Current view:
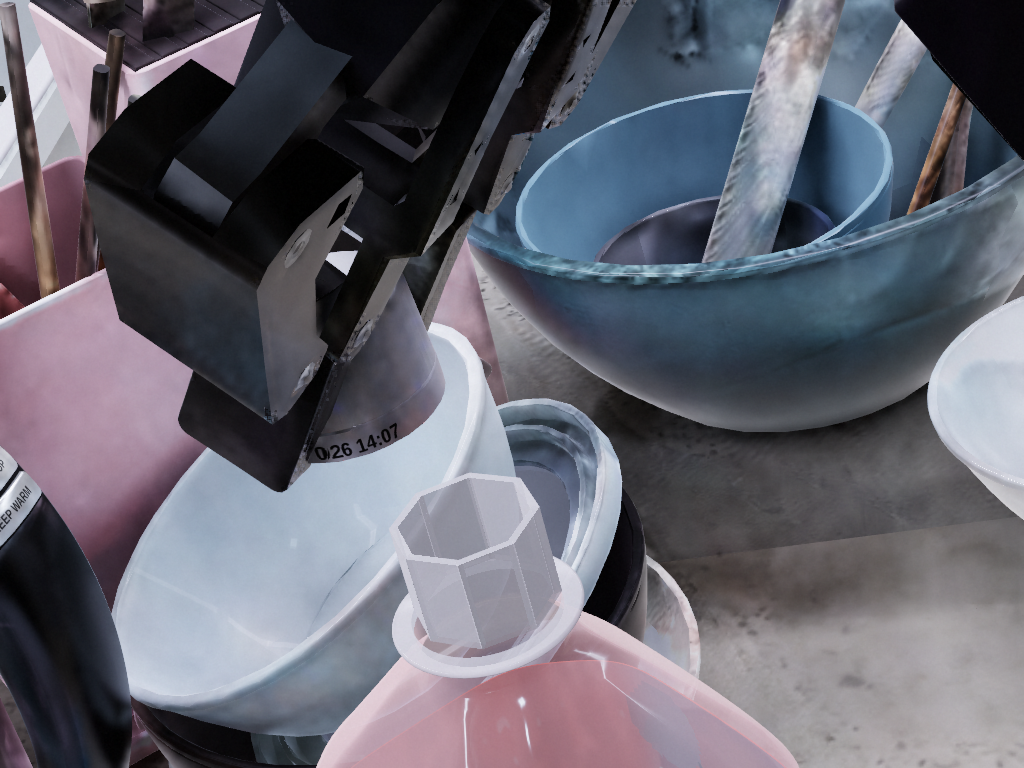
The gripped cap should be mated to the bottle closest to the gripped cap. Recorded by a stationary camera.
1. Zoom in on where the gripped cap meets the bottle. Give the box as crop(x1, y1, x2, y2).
crop(100, 200, 650, 750)
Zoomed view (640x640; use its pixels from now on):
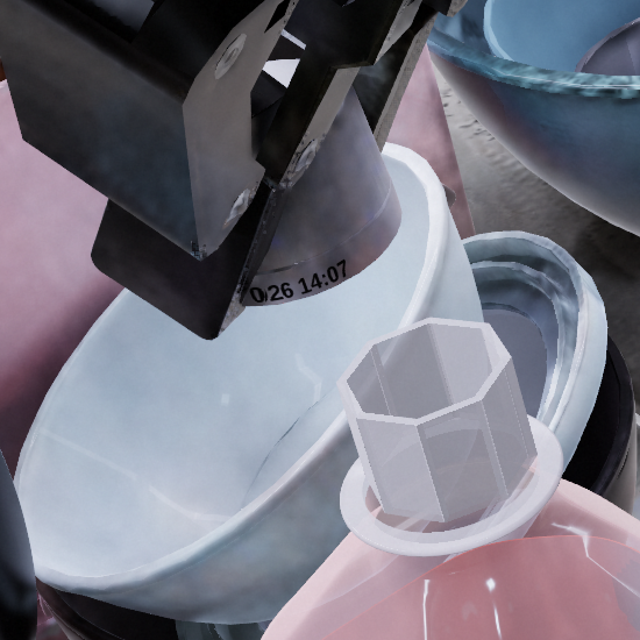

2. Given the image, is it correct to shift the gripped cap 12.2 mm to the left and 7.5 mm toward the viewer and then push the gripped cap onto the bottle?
Not yet. That move goes the wrong way. Shift the gripped cap 12.2 mm to the right and 7.5 mm toward the viewer. Then guide it straight on.
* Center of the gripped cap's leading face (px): [295, 242]
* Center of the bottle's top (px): [422, 369]
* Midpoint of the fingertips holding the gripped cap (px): [232, 218]
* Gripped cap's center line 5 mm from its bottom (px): [284, 213]
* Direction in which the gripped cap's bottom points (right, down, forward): [0.25, 0.82, 0.52]
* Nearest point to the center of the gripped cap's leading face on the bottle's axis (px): [386, 244]
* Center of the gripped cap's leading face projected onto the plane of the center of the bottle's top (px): [333, 365]
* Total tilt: 2°
